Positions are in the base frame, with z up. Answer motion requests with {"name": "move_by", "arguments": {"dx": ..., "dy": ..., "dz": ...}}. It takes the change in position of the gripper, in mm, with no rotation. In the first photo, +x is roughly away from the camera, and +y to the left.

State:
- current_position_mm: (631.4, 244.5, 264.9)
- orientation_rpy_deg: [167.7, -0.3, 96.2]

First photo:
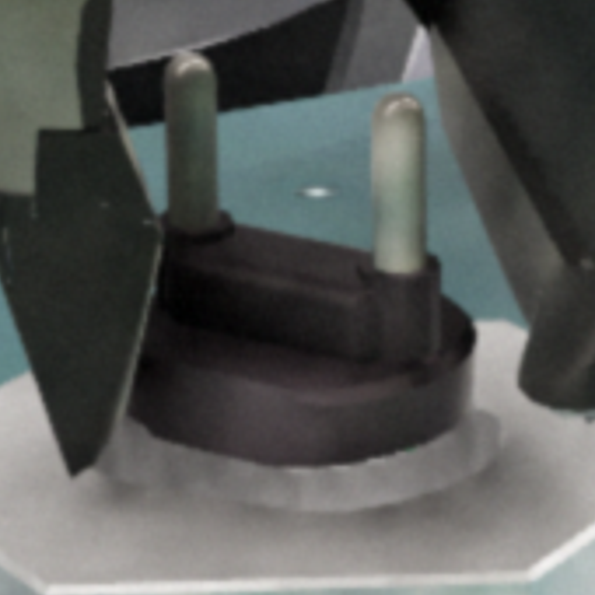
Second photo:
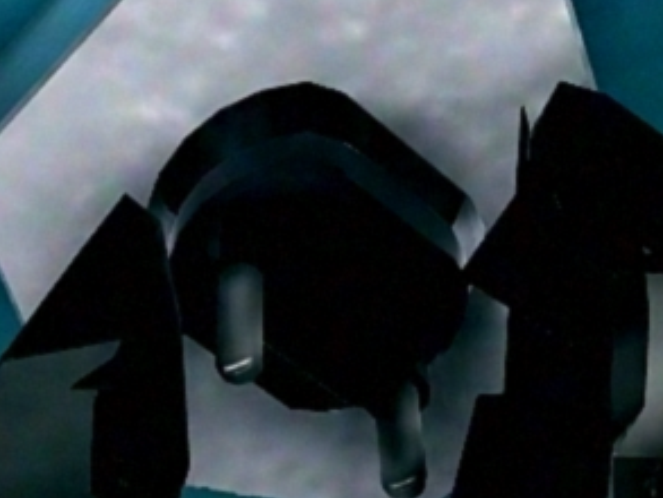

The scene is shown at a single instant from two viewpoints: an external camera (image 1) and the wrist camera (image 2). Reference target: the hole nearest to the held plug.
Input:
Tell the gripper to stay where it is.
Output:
{"name": "move_by", "arguments": {"dx": 0.0, "dy": 0.0, "dz": 0.0}}

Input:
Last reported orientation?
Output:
[167.7, -0.3, 96.2]
